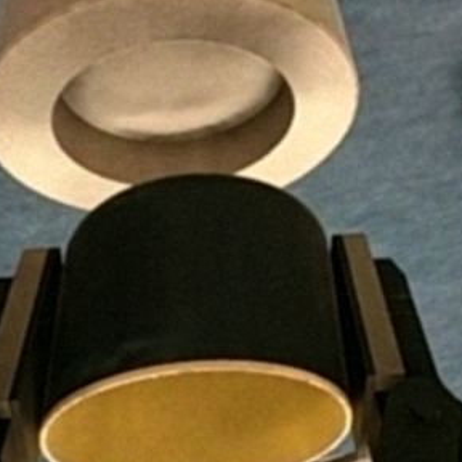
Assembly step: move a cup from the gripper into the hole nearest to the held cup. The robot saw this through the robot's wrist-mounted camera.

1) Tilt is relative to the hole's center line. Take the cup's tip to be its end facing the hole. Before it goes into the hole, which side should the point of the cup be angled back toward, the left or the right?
It should be angled back toward the left.
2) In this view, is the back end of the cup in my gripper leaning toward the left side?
Yes
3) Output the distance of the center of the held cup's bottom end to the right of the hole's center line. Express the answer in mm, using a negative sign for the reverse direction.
4
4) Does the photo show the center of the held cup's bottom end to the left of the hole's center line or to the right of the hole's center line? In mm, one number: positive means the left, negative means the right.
-4
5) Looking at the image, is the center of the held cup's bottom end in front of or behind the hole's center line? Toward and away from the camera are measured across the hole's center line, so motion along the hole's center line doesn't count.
Behind
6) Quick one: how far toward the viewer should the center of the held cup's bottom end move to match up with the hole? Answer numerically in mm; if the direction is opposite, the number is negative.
4
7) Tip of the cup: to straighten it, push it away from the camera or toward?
Toward
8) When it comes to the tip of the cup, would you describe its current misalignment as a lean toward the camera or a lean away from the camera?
Away
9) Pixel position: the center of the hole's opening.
[176, 121]
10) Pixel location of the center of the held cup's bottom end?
[199, 239]
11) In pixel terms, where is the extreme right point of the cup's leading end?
[315, 233]
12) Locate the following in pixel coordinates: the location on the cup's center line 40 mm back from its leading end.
[199, 430]
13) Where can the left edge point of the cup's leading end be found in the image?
[80, 245]
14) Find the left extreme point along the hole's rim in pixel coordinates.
[52, 132]
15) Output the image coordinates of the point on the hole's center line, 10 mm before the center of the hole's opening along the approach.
[178, 155]
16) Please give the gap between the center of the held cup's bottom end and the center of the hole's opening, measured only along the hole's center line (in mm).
30 mm
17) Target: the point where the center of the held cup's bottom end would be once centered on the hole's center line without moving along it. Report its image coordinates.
[182, 231]
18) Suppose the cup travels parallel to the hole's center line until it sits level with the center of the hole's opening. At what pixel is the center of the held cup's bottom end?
[191, 131]
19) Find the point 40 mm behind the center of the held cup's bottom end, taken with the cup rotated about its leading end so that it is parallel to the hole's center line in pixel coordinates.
[213, 434]
